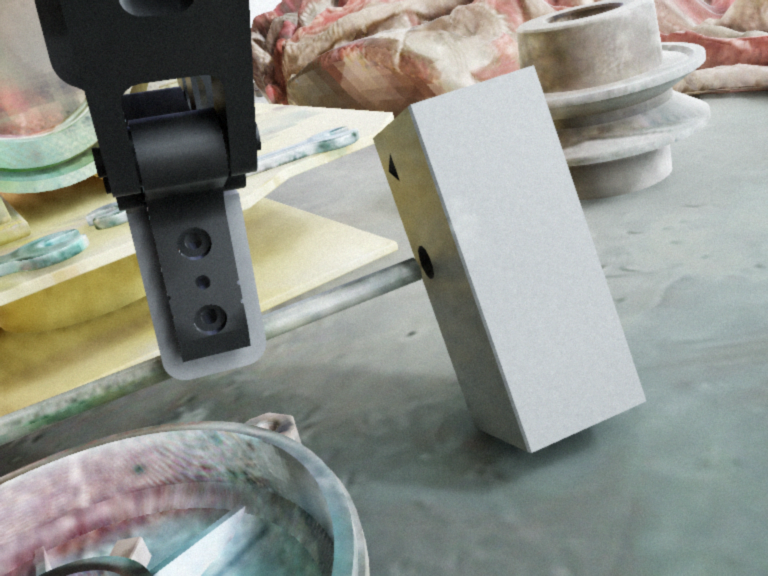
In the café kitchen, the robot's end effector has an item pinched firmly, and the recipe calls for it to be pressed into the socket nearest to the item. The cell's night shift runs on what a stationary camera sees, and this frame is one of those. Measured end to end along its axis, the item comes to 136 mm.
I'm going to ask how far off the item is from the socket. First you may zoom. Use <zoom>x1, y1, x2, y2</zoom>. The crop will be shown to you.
<zoom>300, 180, 470, 350</zoom>
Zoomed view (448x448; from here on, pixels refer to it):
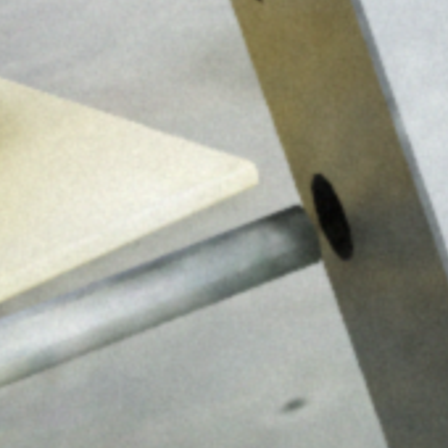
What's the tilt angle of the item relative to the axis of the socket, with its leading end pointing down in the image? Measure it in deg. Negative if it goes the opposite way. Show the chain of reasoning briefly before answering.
Leading end at (308, 233)
20 mm back along its center line: (104, 312)
If it were straight, that would be at (104, 309)
The difference has a component of 3.1 px down in the image
At about 11.3 px/mm, that's 3.1 / 11.3 = 0.3 mm
Its tail end leans asin(0.3 / 20) = 1° that way, so its leading end points up in the image
Answer: -1
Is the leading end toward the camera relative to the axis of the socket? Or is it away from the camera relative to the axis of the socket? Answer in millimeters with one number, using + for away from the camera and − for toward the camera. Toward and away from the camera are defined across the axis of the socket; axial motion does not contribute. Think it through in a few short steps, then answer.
Leading end at (308, 233), socket at (331, 217)
Gap along the axis ≈ 1.7 mm
Pushed straight in, it lands at (325, 226)
Its miss has a component of 9.4 px away from the camera
Scale that way ≈ 3.16 px/mm
Offset = 9.4 / 3.16 = 3.0 mm
Answer: 3.0
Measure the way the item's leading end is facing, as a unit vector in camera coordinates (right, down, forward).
[0.91, -0.36, 0.21]
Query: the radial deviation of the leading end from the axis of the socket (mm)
3.0 mm
